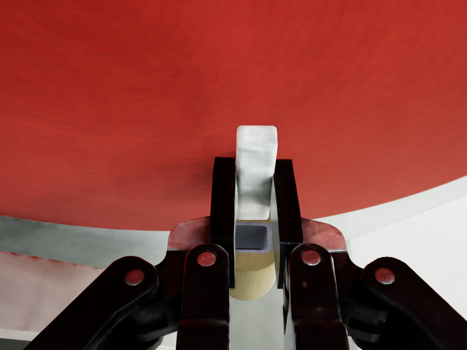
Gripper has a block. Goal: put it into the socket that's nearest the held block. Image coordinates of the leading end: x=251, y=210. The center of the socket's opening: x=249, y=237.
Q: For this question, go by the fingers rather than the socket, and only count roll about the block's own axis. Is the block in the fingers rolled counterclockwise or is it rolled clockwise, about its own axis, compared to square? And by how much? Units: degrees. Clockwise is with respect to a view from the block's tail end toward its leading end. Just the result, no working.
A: Counterclockwise, 1°
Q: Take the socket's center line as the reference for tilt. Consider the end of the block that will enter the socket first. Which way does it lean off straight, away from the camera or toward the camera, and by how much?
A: Toward the camera, 5°
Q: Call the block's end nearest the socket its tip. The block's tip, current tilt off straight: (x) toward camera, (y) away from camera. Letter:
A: x
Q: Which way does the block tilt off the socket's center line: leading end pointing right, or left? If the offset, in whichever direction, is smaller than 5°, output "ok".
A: ok
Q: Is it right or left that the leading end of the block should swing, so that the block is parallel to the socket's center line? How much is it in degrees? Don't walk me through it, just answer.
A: Left, 1°
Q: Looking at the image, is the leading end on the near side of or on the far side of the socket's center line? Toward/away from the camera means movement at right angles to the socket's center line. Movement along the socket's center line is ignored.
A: Far side
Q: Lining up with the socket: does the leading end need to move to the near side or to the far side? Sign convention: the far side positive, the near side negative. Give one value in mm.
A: -3.2
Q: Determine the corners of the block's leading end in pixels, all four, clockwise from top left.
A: x=235, y=200, x=267, y=200, x=268, y=221, x=235, y=221
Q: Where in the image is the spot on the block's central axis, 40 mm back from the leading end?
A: x=256, y=149
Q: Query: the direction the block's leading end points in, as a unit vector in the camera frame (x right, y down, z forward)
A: [-0.05, 0.55, 0.83]
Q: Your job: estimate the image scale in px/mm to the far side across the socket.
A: 2.4
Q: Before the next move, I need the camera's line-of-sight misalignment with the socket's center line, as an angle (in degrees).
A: 20°
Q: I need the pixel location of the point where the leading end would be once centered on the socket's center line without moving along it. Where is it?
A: x=251, y=219
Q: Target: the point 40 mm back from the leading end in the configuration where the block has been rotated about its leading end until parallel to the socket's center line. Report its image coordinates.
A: x=257, y=158
